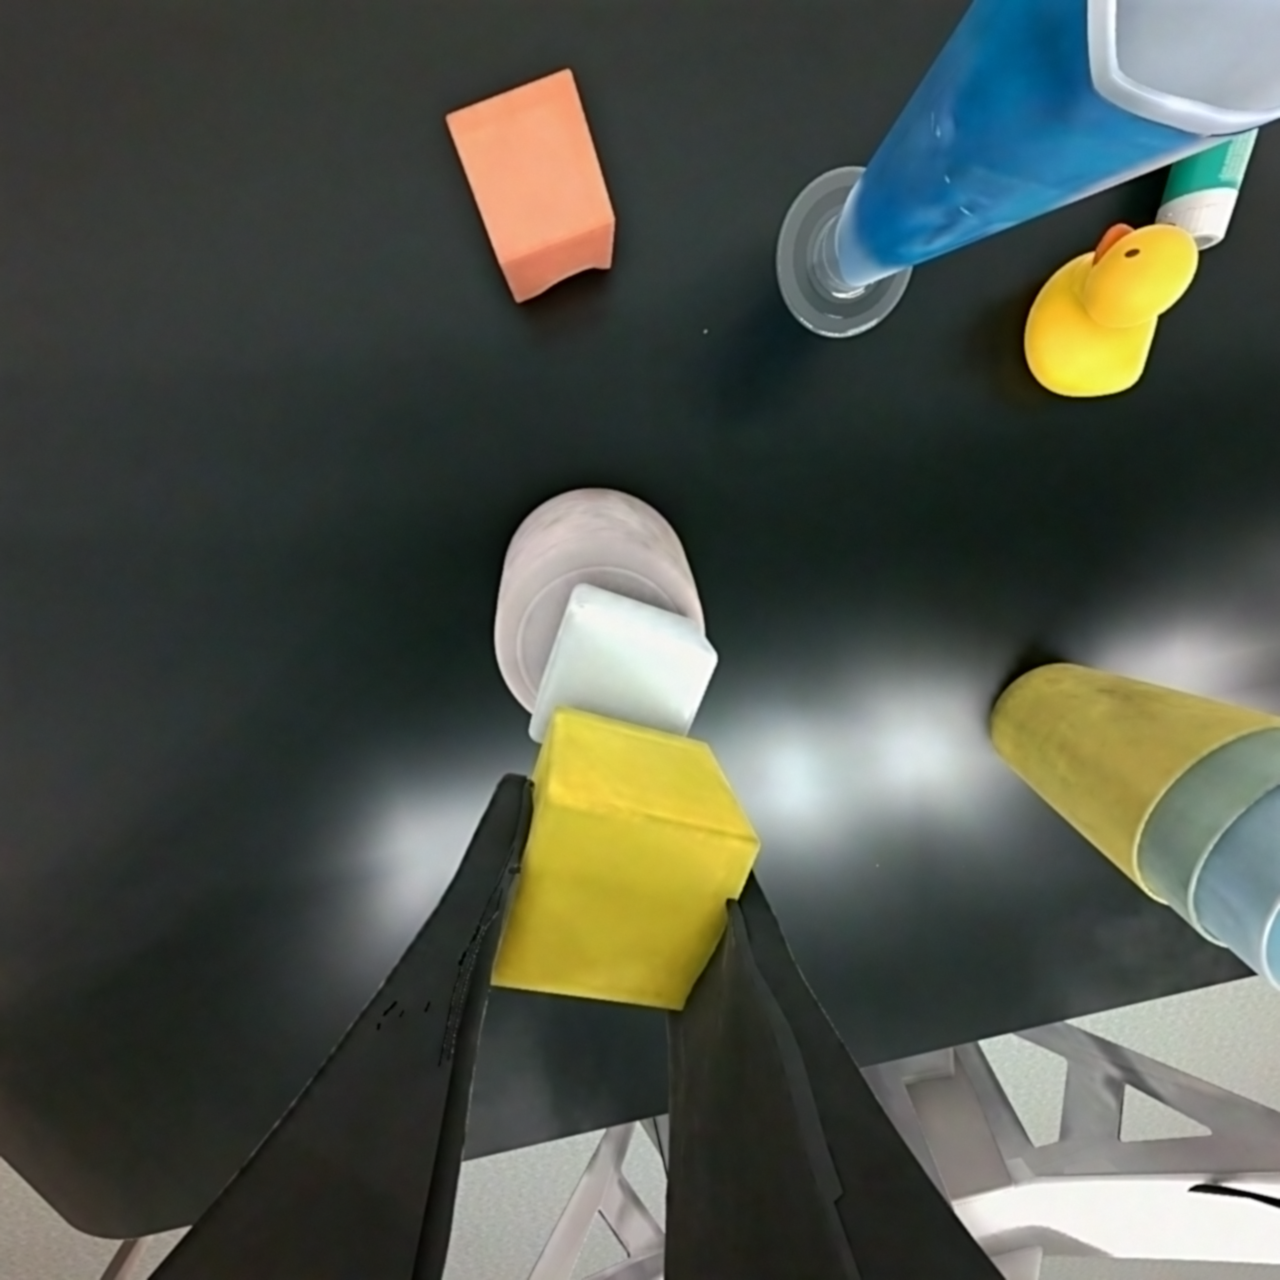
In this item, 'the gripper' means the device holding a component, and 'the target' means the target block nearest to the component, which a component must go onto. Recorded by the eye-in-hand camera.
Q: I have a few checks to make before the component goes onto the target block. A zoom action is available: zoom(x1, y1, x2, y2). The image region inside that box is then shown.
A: zoom(320, 470, 860, 1010)
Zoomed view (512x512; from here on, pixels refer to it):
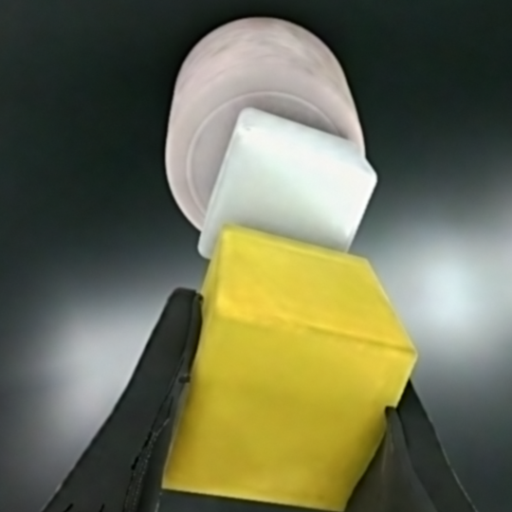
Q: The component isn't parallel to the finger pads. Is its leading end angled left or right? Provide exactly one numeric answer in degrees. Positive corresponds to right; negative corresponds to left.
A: 0
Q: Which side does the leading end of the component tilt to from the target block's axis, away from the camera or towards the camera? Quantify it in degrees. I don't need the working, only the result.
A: Away, 3°
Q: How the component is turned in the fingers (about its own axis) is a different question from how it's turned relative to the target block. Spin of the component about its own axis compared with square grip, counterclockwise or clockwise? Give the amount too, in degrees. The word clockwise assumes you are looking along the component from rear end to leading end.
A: 0°
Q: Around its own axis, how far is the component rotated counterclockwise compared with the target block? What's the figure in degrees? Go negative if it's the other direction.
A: 2
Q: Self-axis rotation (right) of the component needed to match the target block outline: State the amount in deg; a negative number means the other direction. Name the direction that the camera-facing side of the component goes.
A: 2
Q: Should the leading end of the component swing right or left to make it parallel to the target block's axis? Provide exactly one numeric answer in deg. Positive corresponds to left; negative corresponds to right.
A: -2
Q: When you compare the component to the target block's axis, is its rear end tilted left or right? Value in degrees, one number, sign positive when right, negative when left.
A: 2
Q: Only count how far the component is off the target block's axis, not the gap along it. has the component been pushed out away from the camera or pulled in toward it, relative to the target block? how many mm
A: pushed out away from the camera, 20.4 mm
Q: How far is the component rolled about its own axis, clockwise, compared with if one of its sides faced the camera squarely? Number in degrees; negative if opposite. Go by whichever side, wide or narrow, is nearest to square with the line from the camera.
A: 23
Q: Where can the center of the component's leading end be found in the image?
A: x=274, y=306
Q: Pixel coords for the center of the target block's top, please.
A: x=288, y=218
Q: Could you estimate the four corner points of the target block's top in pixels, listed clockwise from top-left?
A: x=240, y=131, x=381, y=177, x=329, y=295, x=196, y=259
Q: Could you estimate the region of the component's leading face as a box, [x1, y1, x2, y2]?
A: [181, 220, 367, 382]
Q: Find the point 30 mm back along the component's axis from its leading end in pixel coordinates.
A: x=285, y=404
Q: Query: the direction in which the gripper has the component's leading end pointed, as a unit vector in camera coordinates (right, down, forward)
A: [-0.12, -0.27, 0.96]
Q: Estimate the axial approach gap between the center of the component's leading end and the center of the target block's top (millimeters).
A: 3.1 mm
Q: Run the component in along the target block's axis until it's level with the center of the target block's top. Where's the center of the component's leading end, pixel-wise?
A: x=273, y=299
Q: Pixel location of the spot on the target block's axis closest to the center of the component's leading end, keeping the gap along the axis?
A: x=289, y=225
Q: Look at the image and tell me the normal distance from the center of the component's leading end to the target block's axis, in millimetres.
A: 21.0 mm
